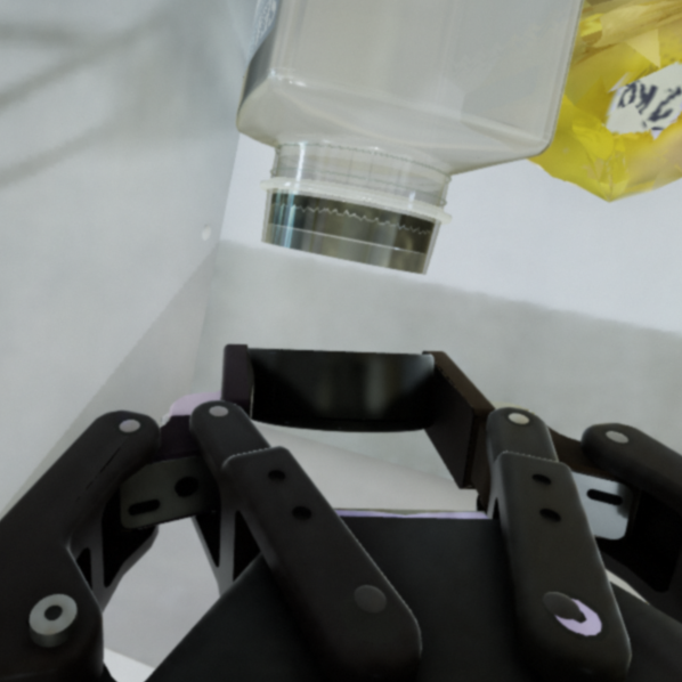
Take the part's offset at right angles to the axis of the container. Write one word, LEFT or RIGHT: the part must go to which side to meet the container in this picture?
LEFT
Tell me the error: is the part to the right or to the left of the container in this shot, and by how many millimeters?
To the right, 4 millimeters
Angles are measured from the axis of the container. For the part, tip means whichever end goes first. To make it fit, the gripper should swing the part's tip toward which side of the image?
Right
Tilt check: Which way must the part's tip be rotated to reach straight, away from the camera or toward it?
The tip must be rotated 11° toward the camera.
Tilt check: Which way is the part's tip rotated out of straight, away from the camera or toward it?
The tip is rotated 11° away from the camera.
